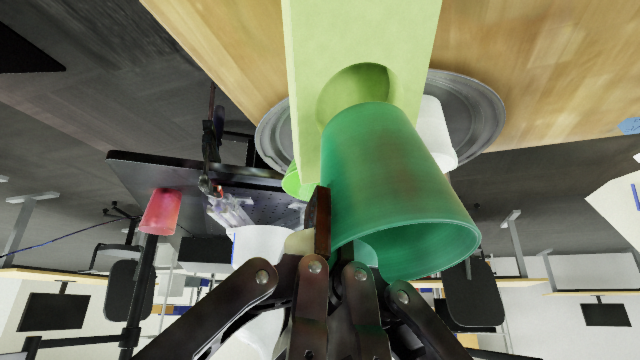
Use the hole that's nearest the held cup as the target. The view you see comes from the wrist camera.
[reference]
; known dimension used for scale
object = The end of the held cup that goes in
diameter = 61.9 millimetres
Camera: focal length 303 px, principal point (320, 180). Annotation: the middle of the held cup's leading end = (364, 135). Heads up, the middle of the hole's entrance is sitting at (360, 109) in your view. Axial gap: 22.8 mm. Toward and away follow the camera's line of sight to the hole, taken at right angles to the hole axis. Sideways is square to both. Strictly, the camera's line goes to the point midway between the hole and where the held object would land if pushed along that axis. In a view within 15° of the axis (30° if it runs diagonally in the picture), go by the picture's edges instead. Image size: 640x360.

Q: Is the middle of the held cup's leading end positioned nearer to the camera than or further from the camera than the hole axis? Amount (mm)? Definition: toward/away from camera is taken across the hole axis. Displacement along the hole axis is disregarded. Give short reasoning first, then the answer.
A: Leading end at (364, 135), hole at (360, 109)
Gap along the axis ≈ 22.8 mm
Pushed straight in, it lands at (354, 118)
Its miss has a component of 4.0 px further from the camera
Scale that way ≈ 1.24 px/mm
Offset = 4.0 / 1.24 = 3.2 mm
Answer: 3.2 mm further
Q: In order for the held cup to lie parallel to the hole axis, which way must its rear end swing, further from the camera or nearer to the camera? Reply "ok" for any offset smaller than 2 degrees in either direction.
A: nearer
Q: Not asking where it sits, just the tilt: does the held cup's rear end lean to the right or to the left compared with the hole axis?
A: left
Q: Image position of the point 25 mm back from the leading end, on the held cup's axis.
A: (372, 165)
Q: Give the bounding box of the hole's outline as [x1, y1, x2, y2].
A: [314, 62, 403, 148]
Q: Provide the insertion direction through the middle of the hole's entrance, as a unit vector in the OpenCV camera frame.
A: [-0.20, -0.62, 0.76]
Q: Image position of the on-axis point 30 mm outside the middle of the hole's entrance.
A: (375, 131)
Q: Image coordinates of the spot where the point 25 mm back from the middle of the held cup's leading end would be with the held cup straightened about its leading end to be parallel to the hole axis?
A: (378, 157)
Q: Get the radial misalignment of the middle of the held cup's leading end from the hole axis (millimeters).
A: 7.5
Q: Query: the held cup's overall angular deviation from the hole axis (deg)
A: 15
